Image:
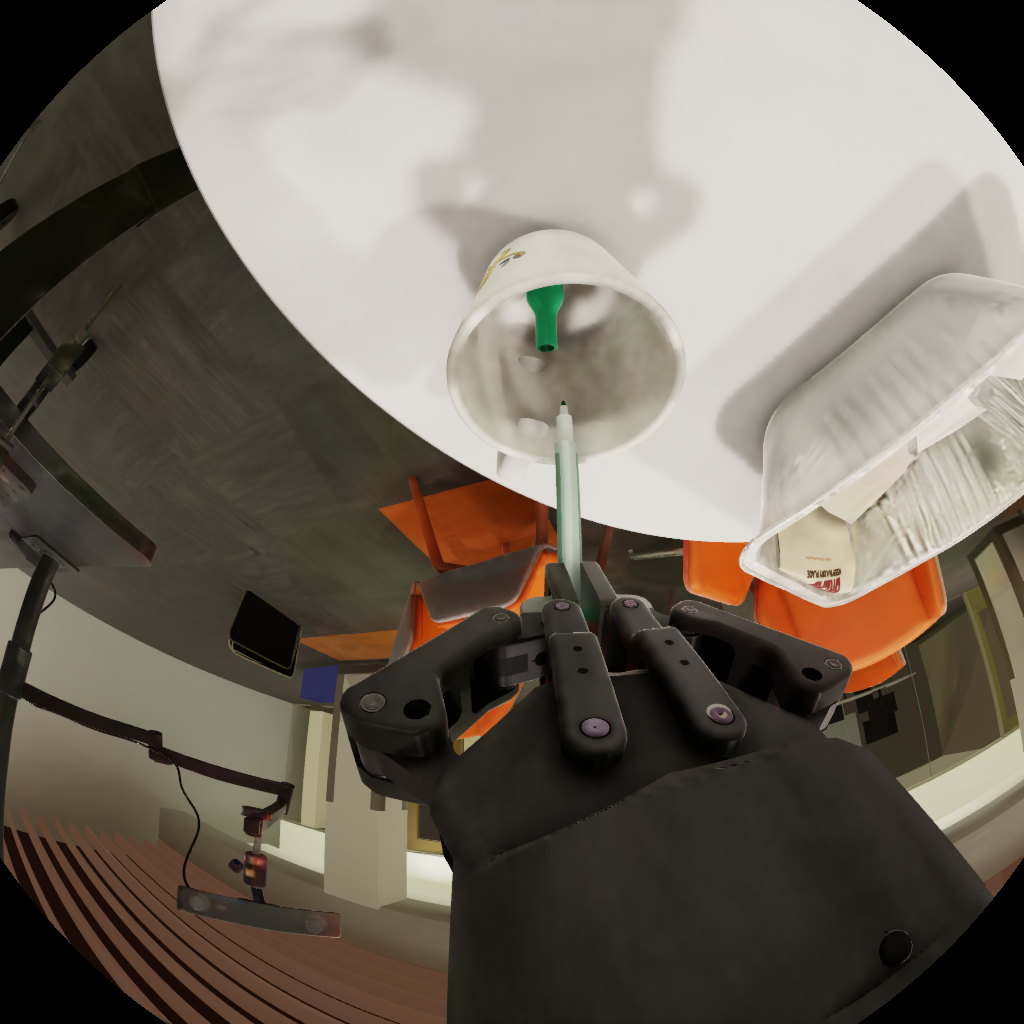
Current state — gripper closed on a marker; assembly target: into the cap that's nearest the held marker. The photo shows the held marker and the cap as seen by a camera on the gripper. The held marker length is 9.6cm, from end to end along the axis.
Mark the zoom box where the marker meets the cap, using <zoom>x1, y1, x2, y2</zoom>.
<zoom>450, 290, 650, 490</zoom>
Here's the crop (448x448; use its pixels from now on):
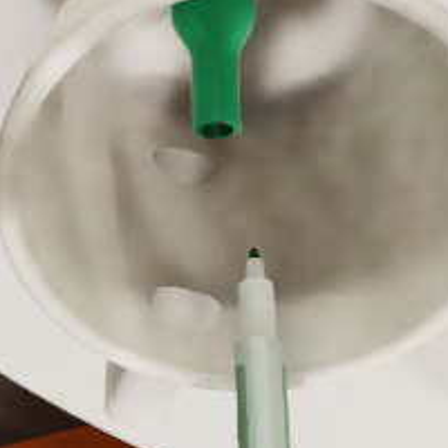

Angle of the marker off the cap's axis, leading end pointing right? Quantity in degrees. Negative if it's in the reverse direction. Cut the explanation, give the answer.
-1

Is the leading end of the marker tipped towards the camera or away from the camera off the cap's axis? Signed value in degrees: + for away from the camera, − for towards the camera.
+9

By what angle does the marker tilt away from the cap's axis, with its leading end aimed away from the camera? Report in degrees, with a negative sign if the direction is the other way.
+9

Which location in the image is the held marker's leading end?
(253, 247)

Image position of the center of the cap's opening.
(216, 130)

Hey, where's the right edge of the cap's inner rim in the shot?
(234, 130)

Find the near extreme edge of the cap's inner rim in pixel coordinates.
(216, 123)

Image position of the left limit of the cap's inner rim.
(199, 131)

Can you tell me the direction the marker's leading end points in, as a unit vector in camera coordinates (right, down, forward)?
[-0.01, -0.98, 0.21]

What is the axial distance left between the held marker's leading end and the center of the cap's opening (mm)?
27 mm

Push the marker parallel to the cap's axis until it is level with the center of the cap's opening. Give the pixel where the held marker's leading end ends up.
(248, 128)

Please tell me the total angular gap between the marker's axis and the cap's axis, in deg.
9 deg
